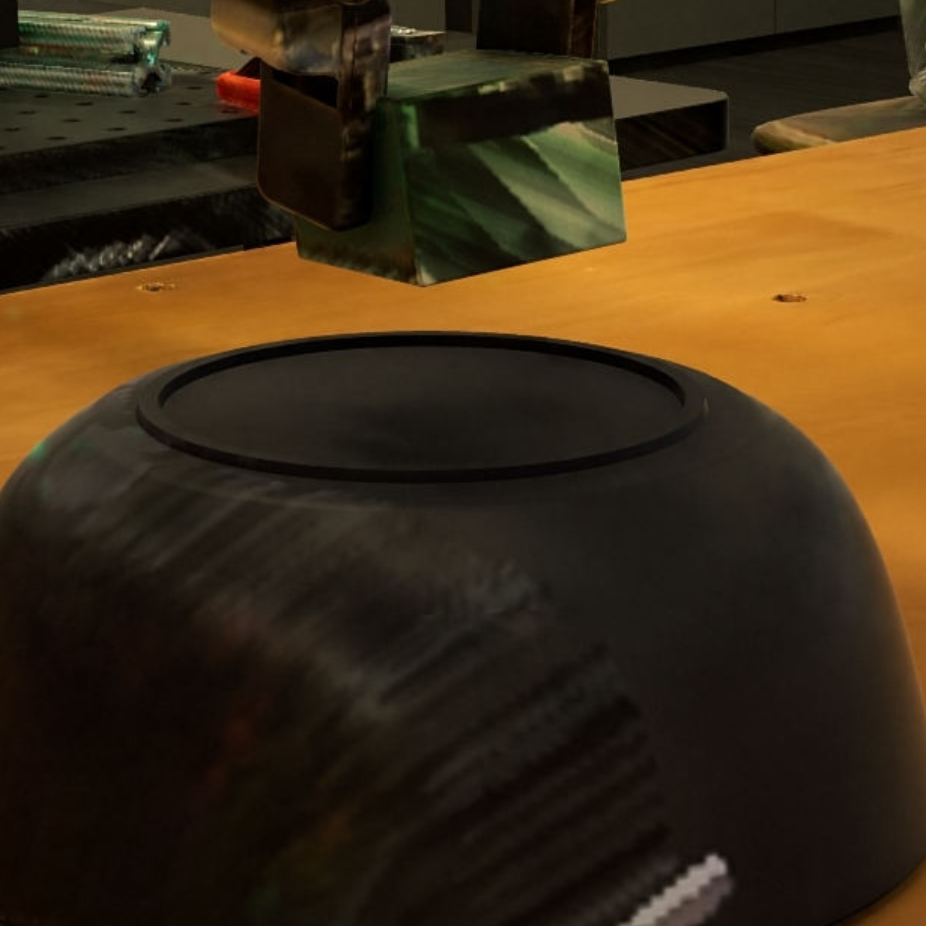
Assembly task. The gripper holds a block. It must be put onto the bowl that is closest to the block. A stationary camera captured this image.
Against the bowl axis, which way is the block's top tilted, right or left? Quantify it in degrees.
6° left
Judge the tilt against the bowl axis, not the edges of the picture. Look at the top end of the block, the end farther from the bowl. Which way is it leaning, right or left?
Left
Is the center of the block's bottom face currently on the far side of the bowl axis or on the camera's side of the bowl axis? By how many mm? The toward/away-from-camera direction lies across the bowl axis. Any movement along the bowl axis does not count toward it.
0.4 mm to the camera's side
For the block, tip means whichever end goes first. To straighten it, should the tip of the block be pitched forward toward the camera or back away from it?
The tip should be pitched back away from the camera.
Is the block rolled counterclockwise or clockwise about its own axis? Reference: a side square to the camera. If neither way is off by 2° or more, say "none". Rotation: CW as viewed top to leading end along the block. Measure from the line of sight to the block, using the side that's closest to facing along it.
Counterclockwise
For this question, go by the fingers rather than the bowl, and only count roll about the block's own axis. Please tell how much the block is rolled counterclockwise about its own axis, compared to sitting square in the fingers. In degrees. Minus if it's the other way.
-11
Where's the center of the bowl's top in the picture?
(417, 407)
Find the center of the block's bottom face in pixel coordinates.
(460, 251)
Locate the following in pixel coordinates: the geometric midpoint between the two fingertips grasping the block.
(424, 189)
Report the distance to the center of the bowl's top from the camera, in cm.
50.2 cm
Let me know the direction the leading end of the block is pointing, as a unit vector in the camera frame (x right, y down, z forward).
[0.12, 0.97, 0.22]
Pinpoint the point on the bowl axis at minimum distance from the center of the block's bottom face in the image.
(415, 251)
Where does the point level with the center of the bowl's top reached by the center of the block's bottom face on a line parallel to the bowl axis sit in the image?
(461, 407)
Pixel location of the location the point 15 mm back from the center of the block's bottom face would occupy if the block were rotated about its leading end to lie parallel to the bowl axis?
(459, 157)
